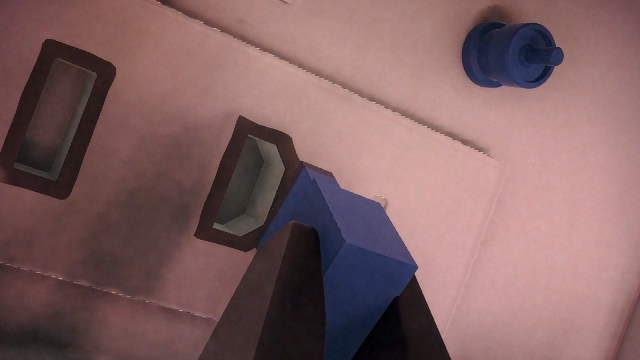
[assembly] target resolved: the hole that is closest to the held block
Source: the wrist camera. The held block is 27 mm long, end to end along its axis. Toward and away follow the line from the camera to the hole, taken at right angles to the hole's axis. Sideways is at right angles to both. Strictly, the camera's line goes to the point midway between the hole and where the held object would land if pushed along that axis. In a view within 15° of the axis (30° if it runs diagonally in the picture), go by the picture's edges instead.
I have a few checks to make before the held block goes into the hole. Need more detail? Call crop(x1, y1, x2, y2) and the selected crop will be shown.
crop(170, 80, 450, 360)
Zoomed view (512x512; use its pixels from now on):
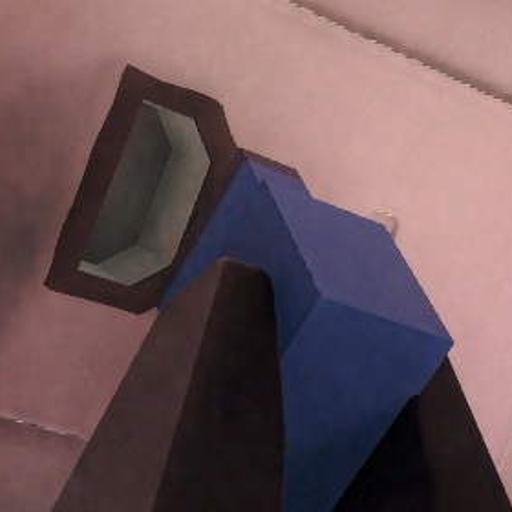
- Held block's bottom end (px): (233, 236)
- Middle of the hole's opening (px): (152, 199)
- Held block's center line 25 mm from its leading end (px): (309, 412)
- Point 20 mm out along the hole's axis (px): (233, 236)
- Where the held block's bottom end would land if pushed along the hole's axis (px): (157, 201)

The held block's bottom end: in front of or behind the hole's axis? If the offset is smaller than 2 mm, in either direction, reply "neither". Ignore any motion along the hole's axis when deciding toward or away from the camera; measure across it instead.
neither

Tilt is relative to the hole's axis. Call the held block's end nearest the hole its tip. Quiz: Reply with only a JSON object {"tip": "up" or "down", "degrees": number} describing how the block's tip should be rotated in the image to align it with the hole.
{"tip": "down", "degrees": 22.8}
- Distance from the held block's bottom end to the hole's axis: 0.6 mm
